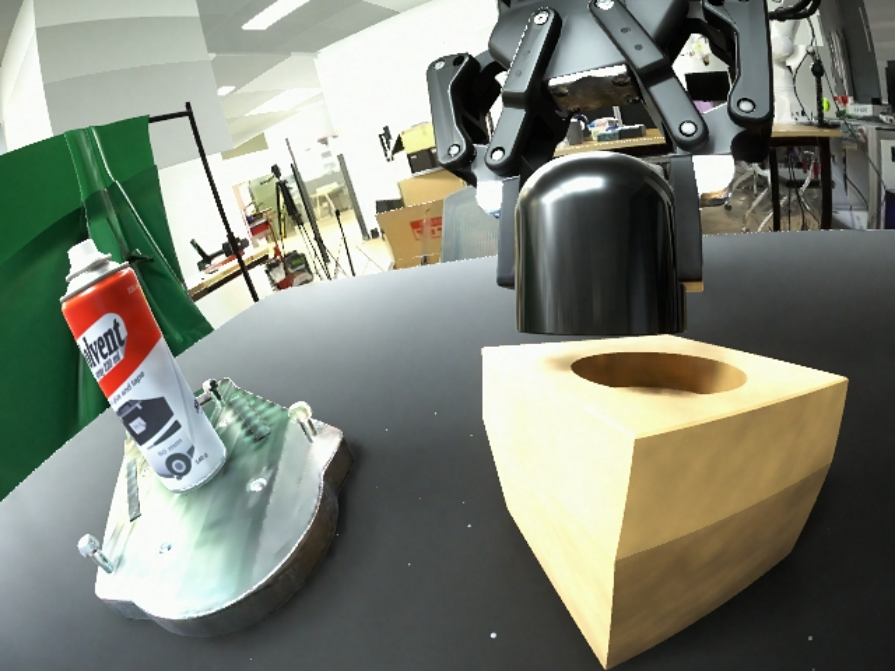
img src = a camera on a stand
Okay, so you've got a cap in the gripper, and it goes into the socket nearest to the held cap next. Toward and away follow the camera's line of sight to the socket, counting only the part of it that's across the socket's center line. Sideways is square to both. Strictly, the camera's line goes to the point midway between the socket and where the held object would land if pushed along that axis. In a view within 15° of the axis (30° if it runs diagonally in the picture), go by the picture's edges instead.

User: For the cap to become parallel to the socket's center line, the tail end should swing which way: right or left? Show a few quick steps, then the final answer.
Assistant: Leading end at [601, 330]
50 mm back along its center line: [593, 169]
If it were straight, that would be at [597, 166]
The difference has a component of 5.3 px left
At about 3.18 px/mm, that's 5.3 / 3.18 = 1.7 mm
Its tail end leans asin(1.7 / 50) = 2° that way, so its leading end points right
So: right

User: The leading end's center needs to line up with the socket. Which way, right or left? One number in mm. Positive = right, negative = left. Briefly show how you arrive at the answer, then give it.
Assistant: Leading end at [601, 330], socket at [659, 369]
Gap along the axis ≈ 10.9 mm
Pushed straight in, it lands at [599, 365]
Its miss has a component of 60.1 px left
Scale that way ≈ 3.2 px/mm
Offset = 60.1 / 3.2 = 18.8 mm
So: 18.8

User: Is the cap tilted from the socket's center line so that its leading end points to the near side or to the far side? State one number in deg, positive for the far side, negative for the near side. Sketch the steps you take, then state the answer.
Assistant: If it were straight, the cap would be seen about 82° from end-on
It's seen about 87° from end-on
Its tail end leans 87 - 82 = 5° to the far side, so its leading end points to the near side
So: -5

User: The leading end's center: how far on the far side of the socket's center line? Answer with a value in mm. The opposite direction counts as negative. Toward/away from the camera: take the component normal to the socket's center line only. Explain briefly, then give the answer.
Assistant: Leading end at [601, 330], socket at [659, 369]
Gap along the axis ≈ 10.9 mm
Pushed straight in, it lands at [599, 365]
Its miss has a component of 0.7 px to the far side
Scale that way ≈ 0.72 px/mm
Offset = 0.7 / 0.72 = 1.0 mm
So: 1.0
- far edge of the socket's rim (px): [655, 352]
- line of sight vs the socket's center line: 77°
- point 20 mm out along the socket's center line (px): [662, 302]
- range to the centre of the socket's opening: 13.2 cm
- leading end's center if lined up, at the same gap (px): [661, 333]
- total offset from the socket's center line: 18.8 mm
